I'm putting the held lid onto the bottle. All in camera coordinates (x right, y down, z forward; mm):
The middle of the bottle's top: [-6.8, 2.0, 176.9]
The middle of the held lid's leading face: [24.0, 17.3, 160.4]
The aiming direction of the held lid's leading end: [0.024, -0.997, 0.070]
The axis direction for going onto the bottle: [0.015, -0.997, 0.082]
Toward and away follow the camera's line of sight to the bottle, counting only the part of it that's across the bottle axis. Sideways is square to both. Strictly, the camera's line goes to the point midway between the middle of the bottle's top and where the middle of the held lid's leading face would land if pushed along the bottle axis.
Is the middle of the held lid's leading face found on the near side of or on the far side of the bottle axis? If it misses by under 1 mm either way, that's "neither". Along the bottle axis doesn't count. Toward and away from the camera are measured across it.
near side

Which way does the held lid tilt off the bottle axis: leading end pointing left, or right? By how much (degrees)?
1 deg right

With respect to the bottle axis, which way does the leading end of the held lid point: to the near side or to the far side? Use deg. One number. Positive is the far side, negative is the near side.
-1

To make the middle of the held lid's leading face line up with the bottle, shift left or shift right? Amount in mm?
31.8 mm left
